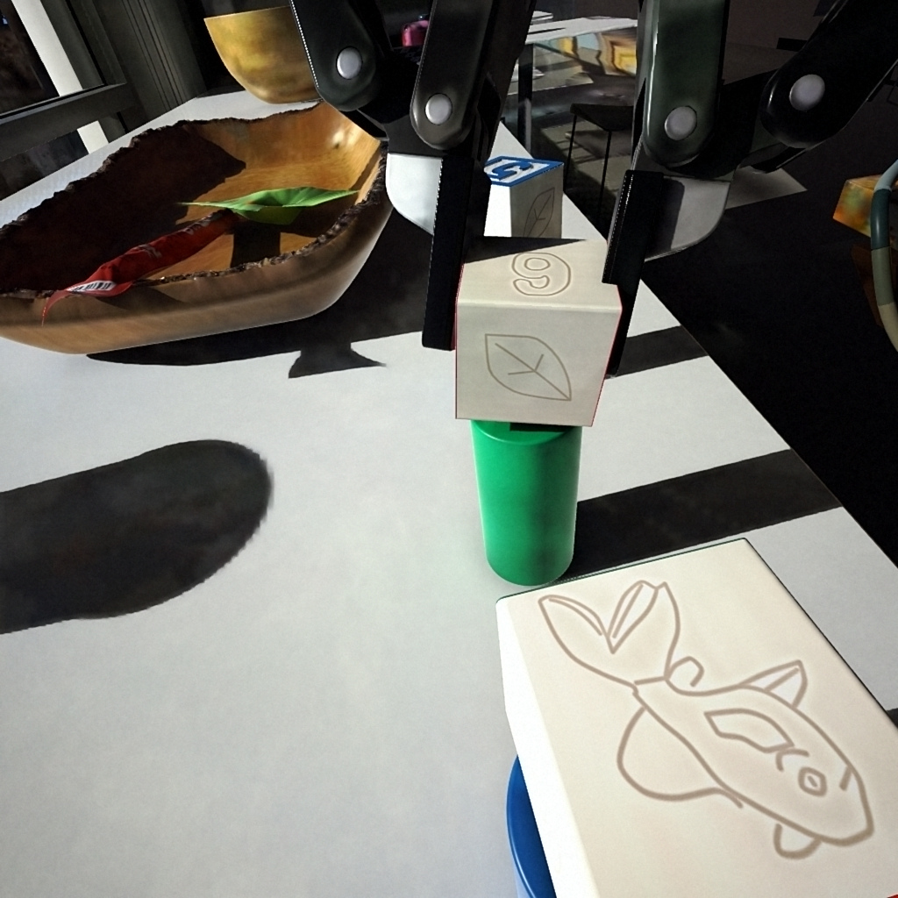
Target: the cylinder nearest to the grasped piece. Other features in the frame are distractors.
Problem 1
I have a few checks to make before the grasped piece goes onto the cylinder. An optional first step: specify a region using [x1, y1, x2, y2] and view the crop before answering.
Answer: [390, 190, 670, 470]
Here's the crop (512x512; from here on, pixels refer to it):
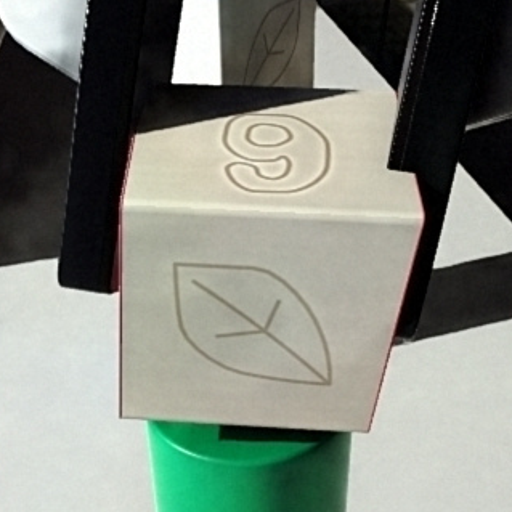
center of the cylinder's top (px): [248, 391]
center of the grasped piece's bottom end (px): [243, 354]
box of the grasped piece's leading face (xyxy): [118, 284, 371, 437]
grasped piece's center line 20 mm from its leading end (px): [260, 220]
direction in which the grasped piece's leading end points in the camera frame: [0.01, 0.70, 0.72]
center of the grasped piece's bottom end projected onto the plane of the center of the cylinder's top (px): [244, 391]
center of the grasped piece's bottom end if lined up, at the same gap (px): [247, 354]
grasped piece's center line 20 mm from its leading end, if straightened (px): [241, 215]
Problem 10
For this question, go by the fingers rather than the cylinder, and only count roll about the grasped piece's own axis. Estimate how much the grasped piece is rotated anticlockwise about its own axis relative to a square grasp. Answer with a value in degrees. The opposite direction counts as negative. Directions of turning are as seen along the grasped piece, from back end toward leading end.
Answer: 10
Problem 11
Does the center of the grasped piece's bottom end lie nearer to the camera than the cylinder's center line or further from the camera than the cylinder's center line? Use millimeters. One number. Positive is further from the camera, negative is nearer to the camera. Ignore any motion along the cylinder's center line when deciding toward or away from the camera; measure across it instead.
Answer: 0.2
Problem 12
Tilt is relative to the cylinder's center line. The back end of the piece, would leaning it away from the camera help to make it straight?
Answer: Yes
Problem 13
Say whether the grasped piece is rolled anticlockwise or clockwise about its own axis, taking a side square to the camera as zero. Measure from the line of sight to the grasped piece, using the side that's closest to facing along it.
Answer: anticlockwise
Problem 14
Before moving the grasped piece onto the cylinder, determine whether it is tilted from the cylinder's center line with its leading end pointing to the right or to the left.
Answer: left
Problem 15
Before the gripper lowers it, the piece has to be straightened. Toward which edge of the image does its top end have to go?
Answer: Left
